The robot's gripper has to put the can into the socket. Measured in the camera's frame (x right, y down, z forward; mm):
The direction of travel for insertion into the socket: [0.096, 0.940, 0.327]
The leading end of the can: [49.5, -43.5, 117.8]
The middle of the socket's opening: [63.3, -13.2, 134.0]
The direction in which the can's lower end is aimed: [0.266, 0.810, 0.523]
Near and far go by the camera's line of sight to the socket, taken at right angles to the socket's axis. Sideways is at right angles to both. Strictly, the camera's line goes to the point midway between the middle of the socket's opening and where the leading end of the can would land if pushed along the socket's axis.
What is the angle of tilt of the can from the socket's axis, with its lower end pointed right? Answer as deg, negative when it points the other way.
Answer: 4
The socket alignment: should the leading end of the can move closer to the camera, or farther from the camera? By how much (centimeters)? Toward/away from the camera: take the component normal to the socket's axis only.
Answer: 0.90 cm farther
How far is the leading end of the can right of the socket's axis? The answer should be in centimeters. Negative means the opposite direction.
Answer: -0.76
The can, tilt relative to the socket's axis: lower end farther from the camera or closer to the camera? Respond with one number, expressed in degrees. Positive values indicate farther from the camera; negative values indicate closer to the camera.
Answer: 16
